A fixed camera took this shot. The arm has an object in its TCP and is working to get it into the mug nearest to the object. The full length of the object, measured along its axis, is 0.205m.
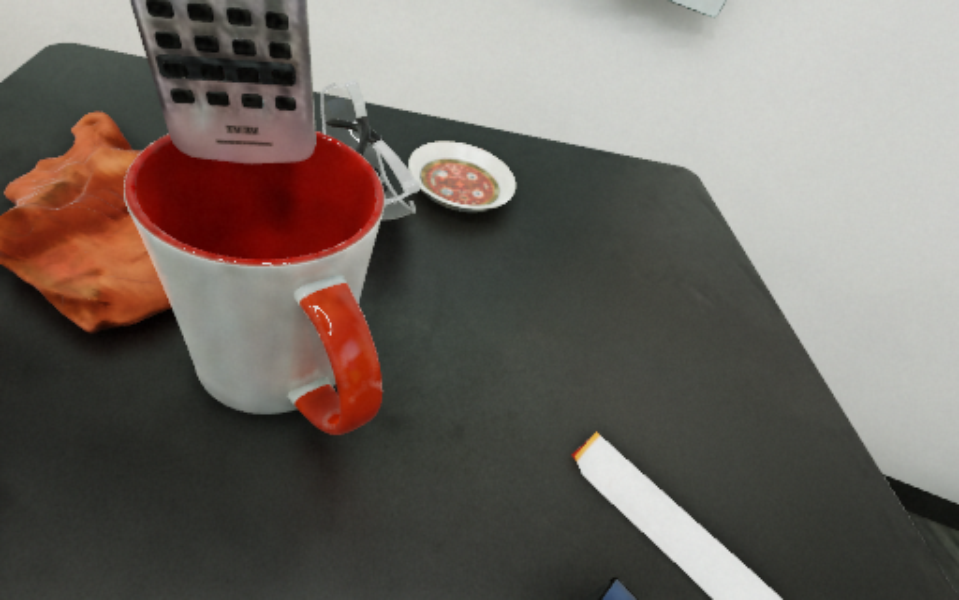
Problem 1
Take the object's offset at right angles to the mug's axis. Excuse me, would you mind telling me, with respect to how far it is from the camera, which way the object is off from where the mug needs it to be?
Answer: Too far from the camera
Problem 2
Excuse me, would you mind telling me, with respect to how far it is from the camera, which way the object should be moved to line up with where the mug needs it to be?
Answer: Nearer the camera
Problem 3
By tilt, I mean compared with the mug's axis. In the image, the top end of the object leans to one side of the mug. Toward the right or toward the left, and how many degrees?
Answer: Toward the left, 4°
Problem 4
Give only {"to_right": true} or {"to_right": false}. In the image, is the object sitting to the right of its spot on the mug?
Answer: {"to_right": false}
